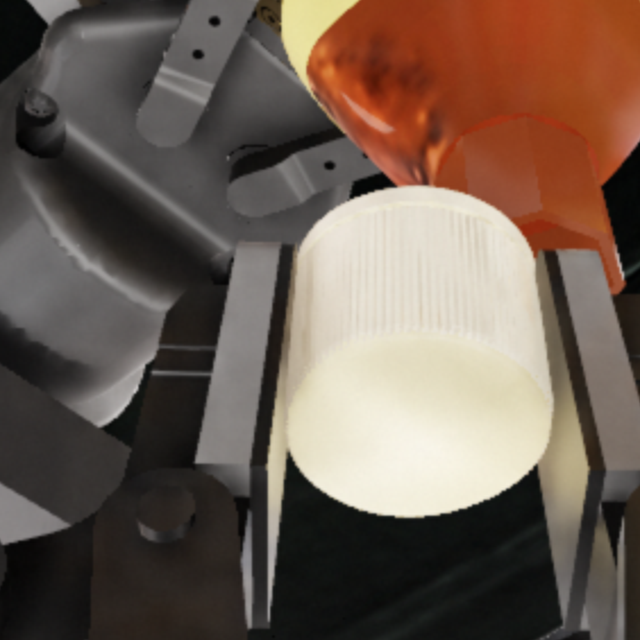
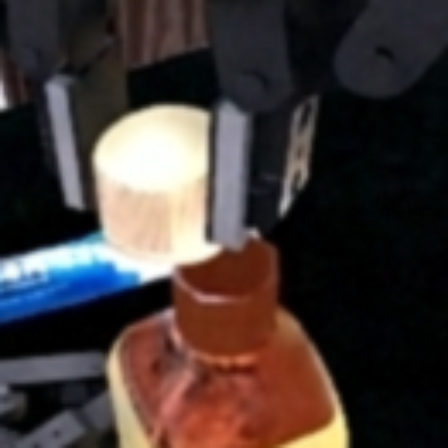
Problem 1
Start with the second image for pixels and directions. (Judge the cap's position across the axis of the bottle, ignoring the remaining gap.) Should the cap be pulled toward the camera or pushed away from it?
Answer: pulled
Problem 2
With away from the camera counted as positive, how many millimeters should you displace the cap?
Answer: -10.5 mm
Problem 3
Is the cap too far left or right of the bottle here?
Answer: left
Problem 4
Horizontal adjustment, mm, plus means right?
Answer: 12.5 mm
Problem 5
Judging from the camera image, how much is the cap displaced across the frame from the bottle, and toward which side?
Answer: 12.5 mm toward the left
